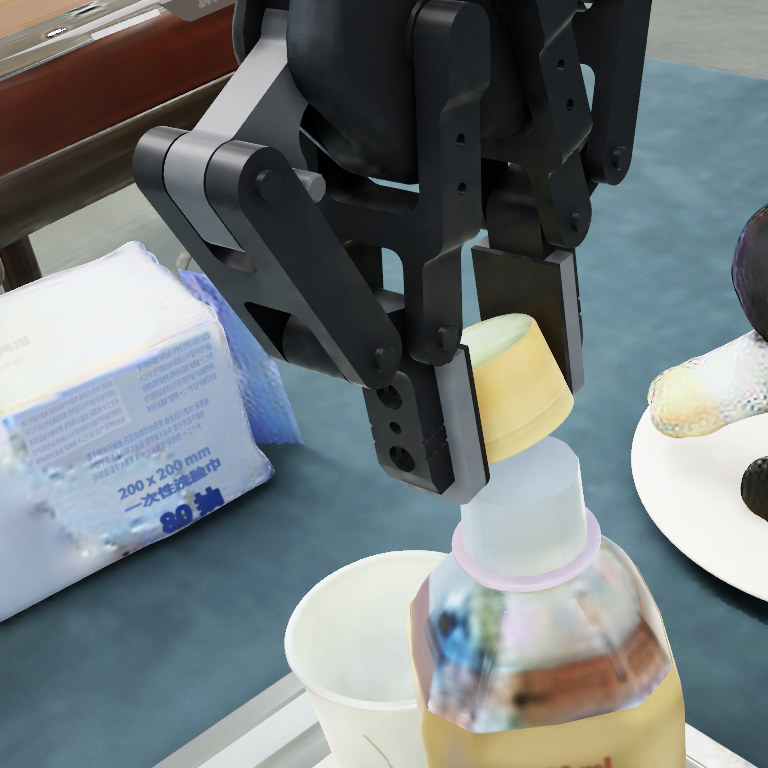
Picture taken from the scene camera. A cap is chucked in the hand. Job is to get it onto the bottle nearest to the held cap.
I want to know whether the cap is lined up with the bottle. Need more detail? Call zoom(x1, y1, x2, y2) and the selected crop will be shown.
zoom(370, 290, 640, 560)
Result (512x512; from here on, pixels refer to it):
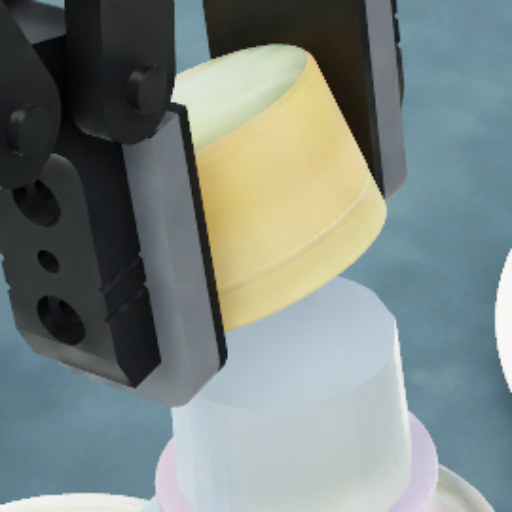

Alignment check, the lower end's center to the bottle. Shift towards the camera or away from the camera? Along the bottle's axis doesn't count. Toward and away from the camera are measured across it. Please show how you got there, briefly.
Lower end at [260, 266], bottle at [281, 338]
Gap along the axis ≈ 9.4 mm
Pushed straight on, it lands at [269, 331]
Its miss has a component of 8.4 px away from the camera
Scale that way ≈ 5.05 px/mm
Offset = 8.4 / 5.05 = 1.7 mm
Answer: Towards

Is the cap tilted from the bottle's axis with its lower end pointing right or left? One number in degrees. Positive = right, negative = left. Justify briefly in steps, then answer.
Lower end at [260, 266]
10 mm back along its center line: [223, 192]
If it were straight, that would be at [251, 194]
The difference has a component of 27.7 px left
At about 8.8 px/mm, that's 27.7 / 8.8 = 3.1 mm
Its back end leans asin(3.1 / 10) = 18° that way, so its lower end points right
Answer: 18

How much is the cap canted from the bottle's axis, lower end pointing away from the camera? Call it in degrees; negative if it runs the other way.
-14
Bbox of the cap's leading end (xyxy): [136, 192, 387, 343]
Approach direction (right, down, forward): [0.15, 0.83, 0.53]
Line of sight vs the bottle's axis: 54°
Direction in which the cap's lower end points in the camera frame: [0.45, 0.85, 0.27]
